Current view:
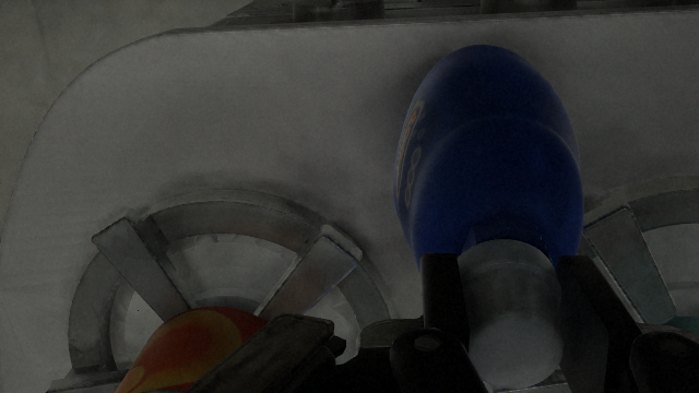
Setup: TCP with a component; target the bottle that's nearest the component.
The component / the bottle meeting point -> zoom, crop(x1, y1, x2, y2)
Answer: crop(390, 163, 620, 393)
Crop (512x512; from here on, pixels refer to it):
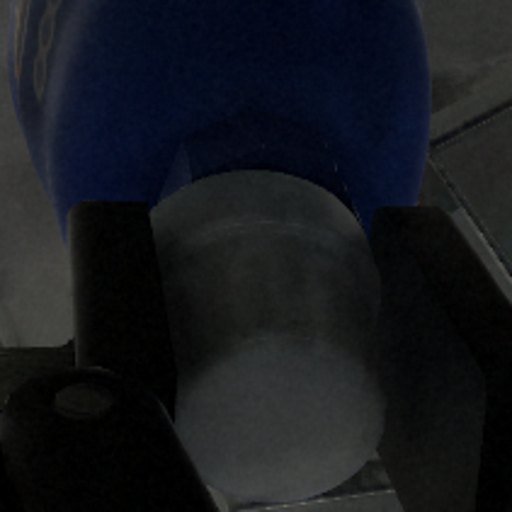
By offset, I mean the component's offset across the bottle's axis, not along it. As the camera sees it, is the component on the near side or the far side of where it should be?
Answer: the far side
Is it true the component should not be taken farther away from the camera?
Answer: Yes
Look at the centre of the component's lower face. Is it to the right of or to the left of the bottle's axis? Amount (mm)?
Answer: left, 2.7 mm
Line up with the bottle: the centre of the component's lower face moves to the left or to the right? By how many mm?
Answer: right, 2.7 mm
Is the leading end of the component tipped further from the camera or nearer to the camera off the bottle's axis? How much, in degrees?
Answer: nearer, 8°
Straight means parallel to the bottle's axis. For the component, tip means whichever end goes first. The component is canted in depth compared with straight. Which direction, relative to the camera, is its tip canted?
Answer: Toward the camera
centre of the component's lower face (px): (244, 275)
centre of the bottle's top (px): (264, 238)
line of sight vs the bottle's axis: 25°
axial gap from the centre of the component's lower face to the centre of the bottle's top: 2.9 mm
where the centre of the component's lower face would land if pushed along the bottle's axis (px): (242, 263)
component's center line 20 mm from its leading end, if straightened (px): (268, 373)
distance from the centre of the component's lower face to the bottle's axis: 3.4 mm
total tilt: 8°
